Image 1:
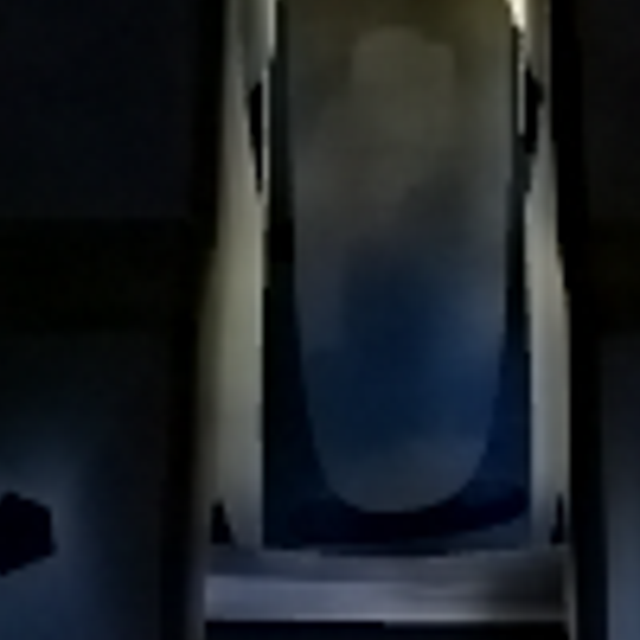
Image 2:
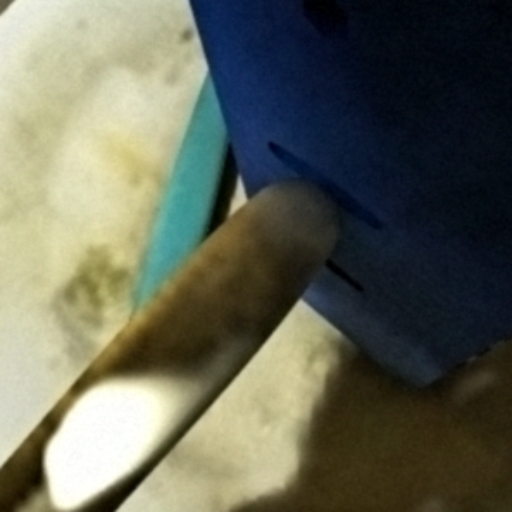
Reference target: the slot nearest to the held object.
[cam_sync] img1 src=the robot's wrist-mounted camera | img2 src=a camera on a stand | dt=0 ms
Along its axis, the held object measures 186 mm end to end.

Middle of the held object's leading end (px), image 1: [402, 508]
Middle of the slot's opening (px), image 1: [408, 512]
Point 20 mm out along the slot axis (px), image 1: [408, 369]
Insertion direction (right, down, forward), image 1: [0.02, 0.75, 0.66]
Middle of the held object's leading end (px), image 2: [322, 189]
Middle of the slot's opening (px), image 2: [322, 184]
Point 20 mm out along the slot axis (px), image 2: [229, 285]
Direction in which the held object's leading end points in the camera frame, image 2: [0.67, -0.73, 0.11]
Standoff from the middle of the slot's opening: 0.6 mm
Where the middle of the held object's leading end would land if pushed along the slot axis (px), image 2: [325, 186]
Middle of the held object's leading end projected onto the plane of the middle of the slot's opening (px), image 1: [402, 513]

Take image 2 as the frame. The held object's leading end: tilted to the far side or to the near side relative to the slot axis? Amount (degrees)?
Near side, 4.8 deg

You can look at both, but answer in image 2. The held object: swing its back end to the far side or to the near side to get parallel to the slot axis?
Near side

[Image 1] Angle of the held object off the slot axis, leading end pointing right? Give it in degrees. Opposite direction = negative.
-0.3
